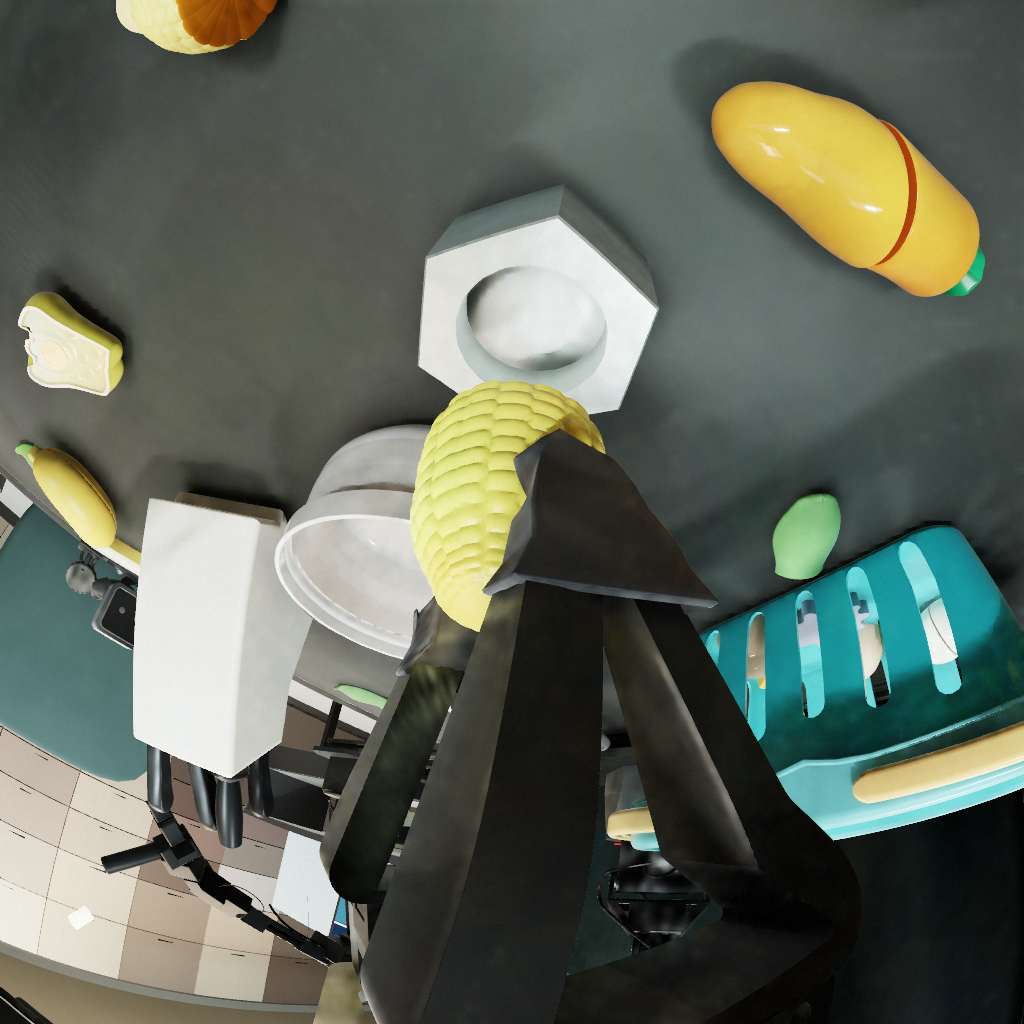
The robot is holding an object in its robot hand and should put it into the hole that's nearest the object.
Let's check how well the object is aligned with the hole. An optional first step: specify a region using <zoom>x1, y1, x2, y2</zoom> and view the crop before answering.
<zoom>350, 160, 830, 640</zoom>
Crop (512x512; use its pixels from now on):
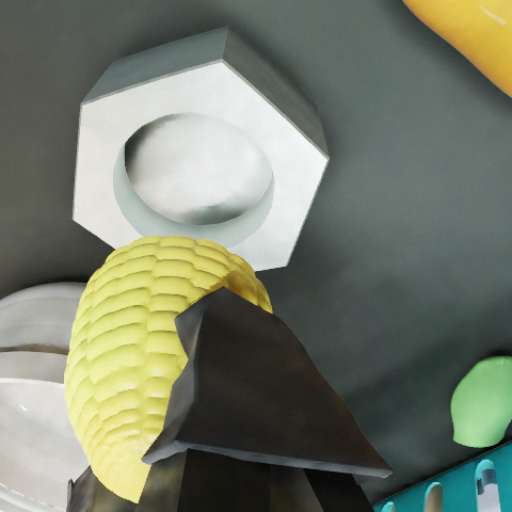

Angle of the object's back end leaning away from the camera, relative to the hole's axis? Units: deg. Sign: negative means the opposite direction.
-5

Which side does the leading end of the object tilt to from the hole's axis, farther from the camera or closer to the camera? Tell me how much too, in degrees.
farther, 5°

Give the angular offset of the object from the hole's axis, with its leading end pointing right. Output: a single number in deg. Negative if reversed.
-1

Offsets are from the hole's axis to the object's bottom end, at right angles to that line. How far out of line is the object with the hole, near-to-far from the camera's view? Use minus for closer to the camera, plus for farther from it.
+6.9 mm

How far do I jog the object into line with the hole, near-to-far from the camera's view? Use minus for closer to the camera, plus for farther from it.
-6.9 mm
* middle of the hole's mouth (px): [192, 188]
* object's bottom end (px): [175, 315]
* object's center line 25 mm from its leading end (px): [160, 415]
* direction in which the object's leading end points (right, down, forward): [0.10, -0.71, 0.70]
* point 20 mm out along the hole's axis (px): [181, 237]
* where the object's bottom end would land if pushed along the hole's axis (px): [195, 213]
